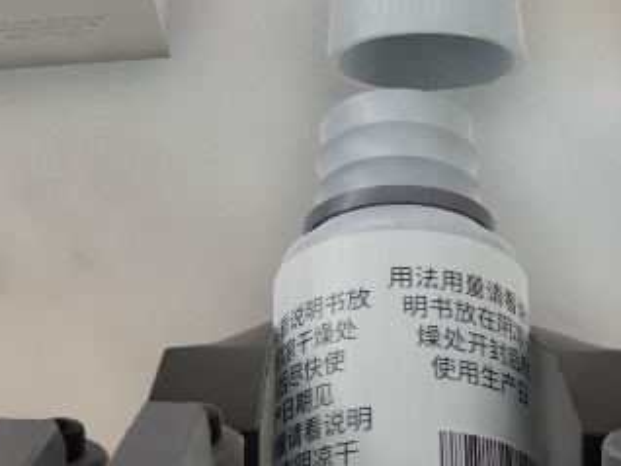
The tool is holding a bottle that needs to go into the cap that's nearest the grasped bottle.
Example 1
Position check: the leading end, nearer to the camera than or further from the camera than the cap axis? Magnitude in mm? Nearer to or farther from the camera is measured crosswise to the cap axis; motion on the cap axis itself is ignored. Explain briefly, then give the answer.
Leading end at (395, 128), cap at (425, 63)
Gap along the axis ≈ 9.7 mm
Pushed straight in, it lands at (395, 63)
Its miss has a component of 0.1 px further from the camera
Scale that way ≈ 2.26 px/mm
Offset = 0.1 / 2.26 = 0.0 mm
Answer: 0.0 mm
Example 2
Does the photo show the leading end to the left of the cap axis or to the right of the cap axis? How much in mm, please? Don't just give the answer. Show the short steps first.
Leading end at (395, 128), cap at (425, 63)
Gap along the axis ≈ 9.7 mm
Pushed straight in, it lands at (395, 63)
Its miss has a component of 30.6 px to the left
Scale that way ≈ 6.99 px/mm
Offset = 30.6 / 6.99 = 4.4 mm
Answer: 4.4 mm left
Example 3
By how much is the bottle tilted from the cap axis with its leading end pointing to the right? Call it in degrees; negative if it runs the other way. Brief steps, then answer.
Leading end at (395, 128)
30 mm back along its center line: (400, 328)
If it were straight, that would be at (398, 345)
The difference has a component of 3.6 px to the right
At about 7.59 px/mm, that's 3.6 / 7.59 = 0.5 mm
Its back end leans asin(0.5 / 30) = 1° that way, so its leading end points to the left
Answer: -1
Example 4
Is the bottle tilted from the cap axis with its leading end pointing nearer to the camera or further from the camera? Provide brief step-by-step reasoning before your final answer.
If it were straight, the bottle would be seen about 73° from end-on
It's seen about 59° from end-on
Its back end leans 73 - 59 = 14° nearer to the camera, so its leading end points further from the camera
Answer: Further
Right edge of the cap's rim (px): (516, 62)
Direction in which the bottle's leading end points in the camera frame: [0.02, -0.79, 0.62]
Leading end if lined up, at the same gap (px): (427, 128)
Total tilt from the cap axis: 14 degrees
